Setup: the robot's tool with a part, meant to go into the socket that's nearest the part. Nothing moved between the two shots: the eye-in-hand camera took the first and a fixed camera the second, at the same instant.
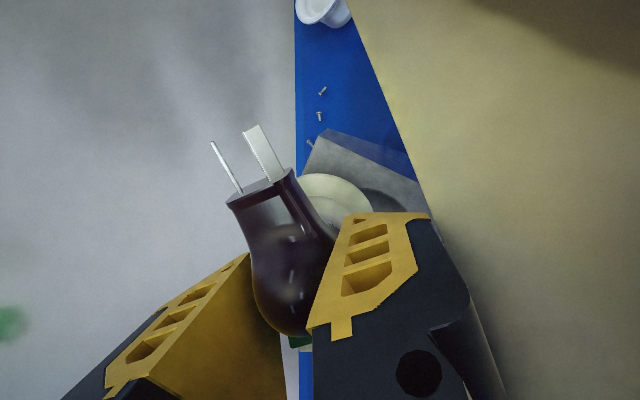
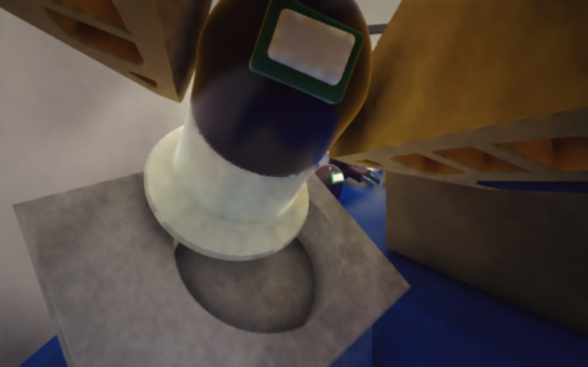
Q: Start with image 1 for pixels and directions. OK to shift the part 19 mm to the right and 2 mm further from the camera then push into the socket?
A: No. Tilt the part's tail end 5 degrees to the left, pivoting on its leading end. Then make that move, and slide it straight in.
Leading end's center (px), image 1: (320, 225)
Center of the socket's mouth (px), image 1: (360, 239)
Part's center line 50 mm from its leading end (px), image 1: (301, 297)
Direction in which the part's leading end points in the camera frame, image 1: [0.12, -0.38, 0.92]
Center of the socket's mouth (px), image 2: (264, 242)
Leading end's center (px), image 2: (233, 184)
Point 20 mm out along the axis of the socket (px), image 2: (287, 202)
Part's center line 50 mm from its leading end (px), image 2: (301, 36)
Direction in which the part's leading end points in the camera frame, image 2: [-0.39, 0.55, 0.74]
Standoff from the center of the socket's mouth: 4 mm
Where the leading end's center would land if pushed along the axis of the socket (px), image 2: (230, 193)
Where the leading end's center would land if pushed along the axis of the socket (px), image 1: (322, 221)

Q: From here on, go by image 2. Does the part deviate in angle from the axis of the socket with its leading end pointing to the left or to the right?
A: Left

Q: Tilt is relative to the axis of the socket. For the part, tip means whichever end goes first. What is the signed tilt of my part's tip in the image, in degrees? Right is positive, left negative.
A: -4°
